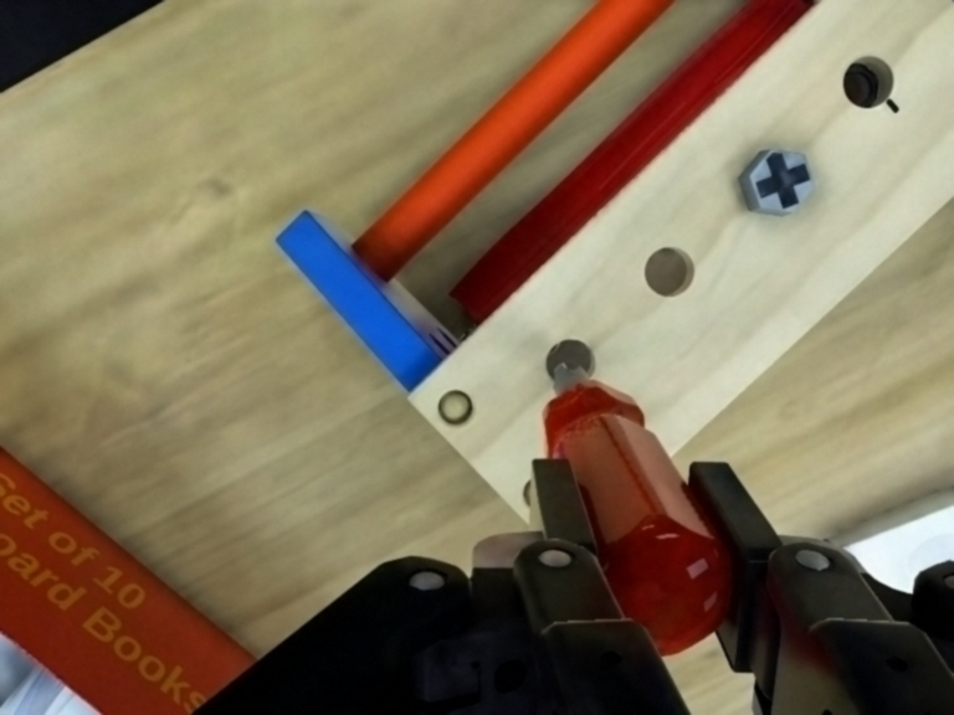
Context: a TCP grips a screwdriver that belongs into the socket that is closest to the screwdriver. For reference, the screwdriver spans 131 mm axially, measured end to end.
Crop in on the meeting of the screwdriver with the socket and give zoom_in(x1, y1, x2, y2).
zoom_in(500, 320, 630, 450)
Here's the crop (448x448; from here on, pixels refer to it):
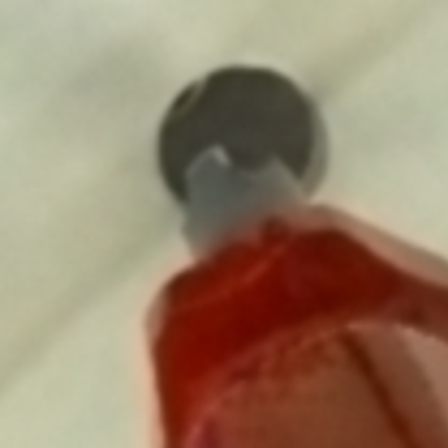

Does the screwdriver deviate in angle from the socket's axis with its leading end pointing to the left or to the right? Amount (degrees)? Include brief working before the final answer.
Leading end at [221, 167]
50 mm back along its center line: [305, 359]
If it were straight, that would be at [293, 254]
The difference has a component of 14.6 px to the right
At about 14.14 px/mm, that's 14.6 / 14.14 = 1.0 mm
Its back end leans asin(1.0 / 50) = 1° that way, so its leading end points to the left
Answer: 1 degree left

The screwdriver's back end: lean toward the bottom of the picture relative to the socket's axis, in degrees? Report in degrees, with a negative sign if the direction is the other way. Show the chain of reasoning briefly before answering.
Leading end at [221, 167]
50 mm back along its center line: [305, 359]
If it were straight, that would be at [293, 254]
The difference has a component of 106.9 px toward the bottom of the picture
At about 13.84 px/mm, that's 106.9 / 13.84 = 7.7 mm
Its back end leans asin(7.7 / 50) = 9° that way, so its leading end points toward the top of the picture
Answer: 9

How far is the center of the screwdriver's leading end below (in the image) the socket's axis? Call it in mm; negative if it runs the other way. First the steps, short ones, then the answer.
Leading end at [221, 167], socket at [243, 149]
Gap along the axis ≈ 3.0 mm
Pushed straight in, it lands at [218, 163]
Its miss has a component of 14.3 px toward the bottom of the picture
Scale that way ≈ 11.22 px/mm
Offset = 14.3 / 11.22 = 1.3 mm
Answer: 1.3
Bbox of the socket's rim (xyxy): [159, 66, 327, 231]
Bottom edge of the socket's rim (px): [242, 231]
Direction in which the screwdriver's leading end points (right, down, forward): [-0.02, -0.26, 0.96]
